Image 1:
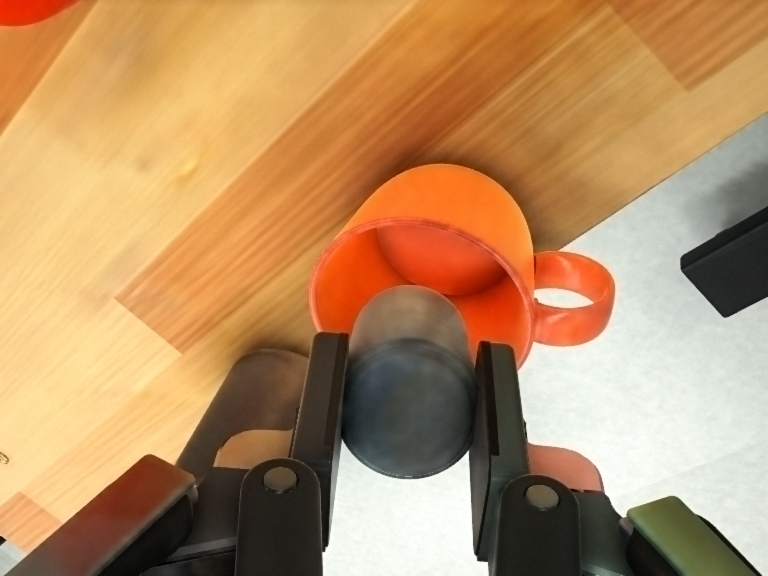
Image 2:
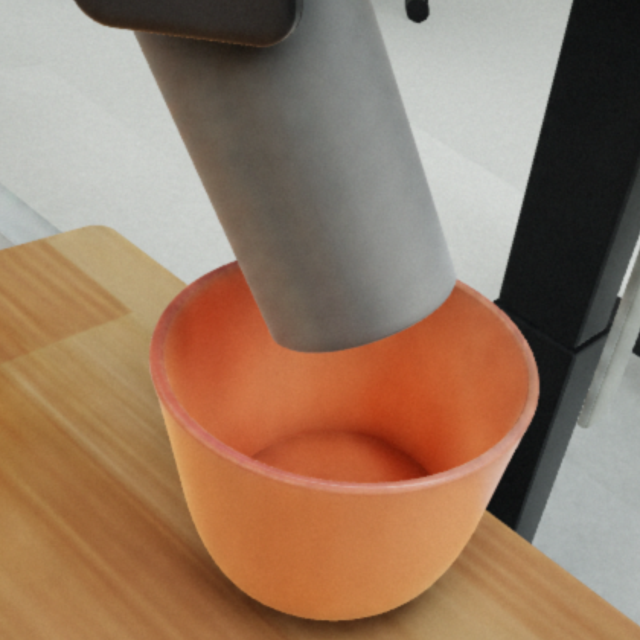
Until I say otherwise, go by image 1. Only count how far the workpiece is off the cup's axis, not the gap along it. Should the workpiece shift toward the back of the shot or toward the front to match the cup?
Toward the front

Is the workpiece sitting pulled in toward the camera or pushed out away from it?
Pushed out away from the camera, 0.6 mm.

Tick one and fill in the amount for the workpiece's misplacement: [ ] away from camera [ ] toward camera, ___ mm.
Away from camera, 0.6 mm

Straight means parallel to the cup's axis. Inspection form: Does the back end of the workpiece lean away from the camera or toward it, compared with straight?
The back end leans 27.4° toward the camera.

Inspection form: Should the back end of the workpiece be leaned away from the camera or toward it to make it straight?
The back end should be leaned 27.4° away from the camera.

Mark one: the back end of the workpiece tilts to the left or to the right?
right

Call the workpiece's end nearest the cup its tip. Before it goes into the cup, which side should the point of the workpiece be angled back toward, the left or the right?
It should be angled back toward the right.

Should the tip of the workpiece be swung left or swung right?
It should be swung right.
